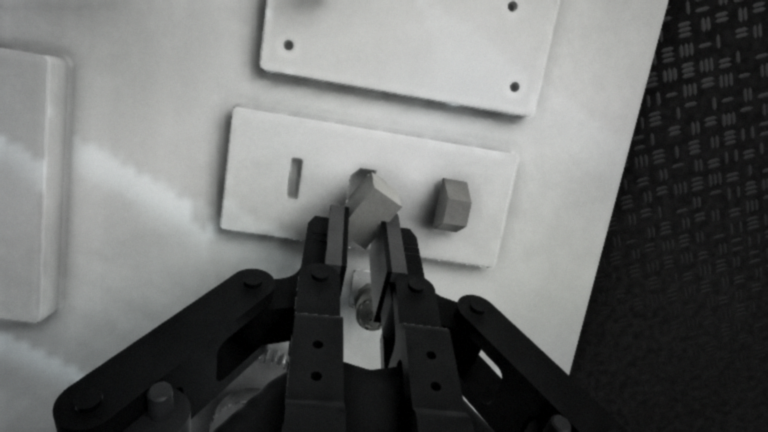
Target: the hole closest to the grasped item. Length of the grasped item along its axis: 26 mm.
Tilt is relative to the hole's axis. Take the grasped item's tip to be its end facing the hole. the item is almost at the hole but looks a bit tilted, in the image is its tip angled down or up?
its tip is angled up.

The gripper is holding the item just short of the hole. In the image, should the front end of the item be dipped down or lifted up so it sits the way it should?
down

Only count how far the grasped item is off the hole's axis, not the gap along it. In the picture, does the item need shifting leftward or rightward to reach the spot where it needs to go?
It needs shifting leftward.
